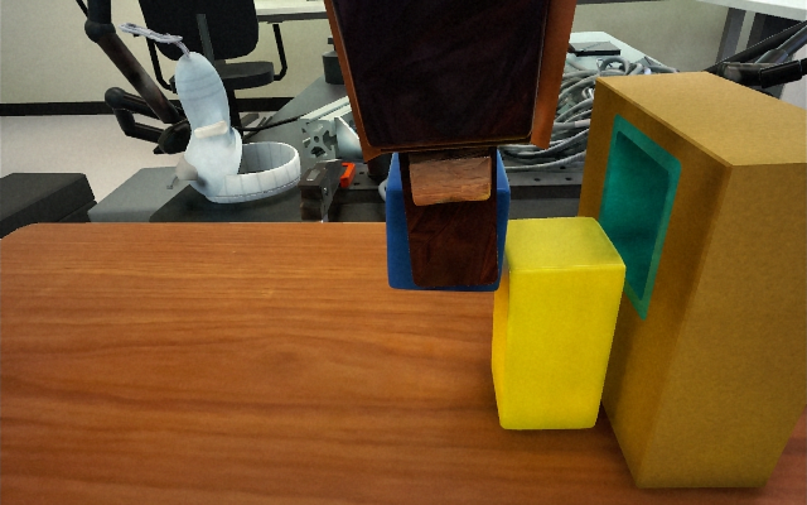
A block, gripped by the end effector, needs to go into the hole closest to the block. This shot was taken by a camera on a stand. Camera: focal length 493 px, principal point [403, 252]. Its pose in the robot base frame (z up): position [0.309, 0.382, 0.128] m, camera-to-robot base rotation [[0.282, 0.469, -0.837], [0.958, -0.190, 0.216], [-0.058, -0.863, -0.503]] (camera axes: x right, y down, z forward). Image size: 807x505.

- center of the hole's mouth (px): [629, 212]
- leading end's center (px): [499, 217]
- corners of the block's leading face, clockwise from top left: [499, 144], [513, 190], [499, 295], [490, 237]
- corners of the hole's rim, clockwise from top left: [617, 128], [671, 174], [641, 302], [599, 238]
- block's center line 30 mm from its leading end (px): [391, 214]
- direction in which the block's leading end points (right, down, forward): [1.00, 0.03, -0.05]
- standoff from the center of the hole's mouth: 35.1 mm
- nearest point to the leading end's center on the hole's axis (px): [499, 216]
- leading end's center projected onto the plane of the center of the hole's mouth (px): [629, 212]
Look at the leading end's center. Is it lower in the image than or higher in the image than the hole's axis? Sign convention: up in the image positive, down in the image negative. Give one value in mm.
-0.2
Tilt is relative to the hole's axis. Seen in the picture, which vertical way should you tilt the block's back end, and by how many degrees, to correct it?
Down, 4°
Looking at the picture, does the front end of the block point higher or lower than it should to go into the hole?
lower
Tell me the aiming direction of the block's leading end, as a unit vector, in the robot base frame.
[0.34, 0.94, -0.05]
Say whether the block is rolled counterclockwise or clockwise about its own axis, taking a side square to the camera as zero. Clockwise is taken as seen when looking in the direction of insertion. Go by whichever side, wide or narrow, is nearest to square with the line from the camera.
clockwise
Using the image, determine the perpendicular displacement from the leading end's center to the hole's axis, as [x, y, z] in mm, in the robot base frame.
[-0.4, 0.1, 0.0]
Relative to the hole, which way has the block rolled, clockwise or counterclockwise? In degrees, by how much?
clockwise, 2°
